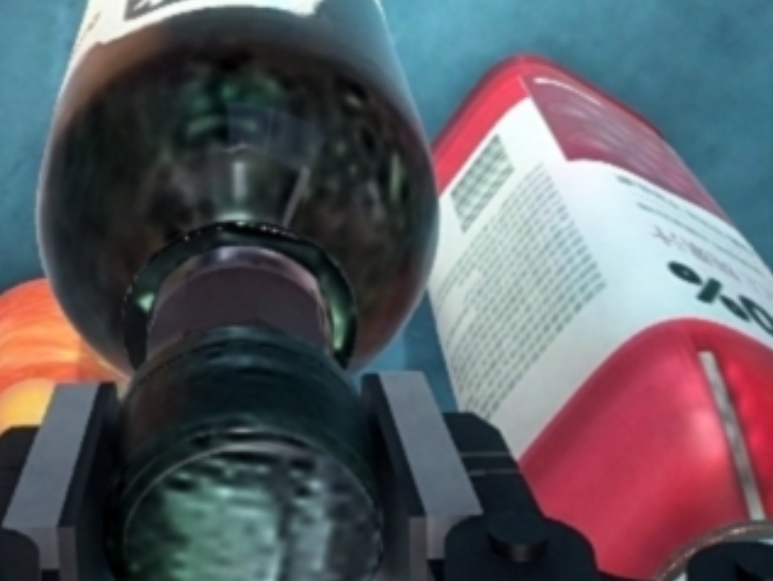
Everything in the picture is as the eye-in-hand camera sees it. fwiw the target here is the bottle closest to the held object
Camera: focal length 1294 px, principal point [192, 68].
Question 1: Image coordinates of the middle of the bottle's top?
[240, 402]
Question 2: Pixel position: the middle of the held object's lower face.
[240, 435]
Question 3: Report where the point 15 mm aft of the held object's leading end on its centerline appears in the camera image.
[243, 524]
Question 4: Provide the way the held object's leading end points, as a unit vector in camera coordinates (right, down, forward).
[0.01, -0.35, 0.94]
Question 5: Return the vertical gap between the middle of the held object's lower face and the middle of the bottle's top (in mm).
11.0 mm
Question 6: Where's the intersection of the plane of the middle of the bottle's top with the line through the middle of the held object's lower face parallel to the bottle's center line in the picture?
[238, 380]
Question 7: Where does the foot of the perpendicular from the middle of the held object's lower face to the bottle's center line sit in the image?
[242, 458]
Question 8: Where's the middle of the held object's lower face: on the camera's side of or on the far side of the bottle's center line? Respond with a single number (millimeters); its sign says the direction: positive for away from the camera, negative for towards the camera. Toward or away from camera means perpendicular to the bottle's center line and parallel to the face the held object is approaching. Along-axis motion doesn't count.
-3.2
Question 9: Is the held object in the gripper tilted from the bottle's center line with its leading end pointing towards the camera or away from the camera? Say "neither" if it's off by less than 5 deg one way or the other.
neither
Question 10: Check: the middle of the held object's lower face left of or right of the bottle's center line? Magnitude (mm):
Left, 0.2 mm
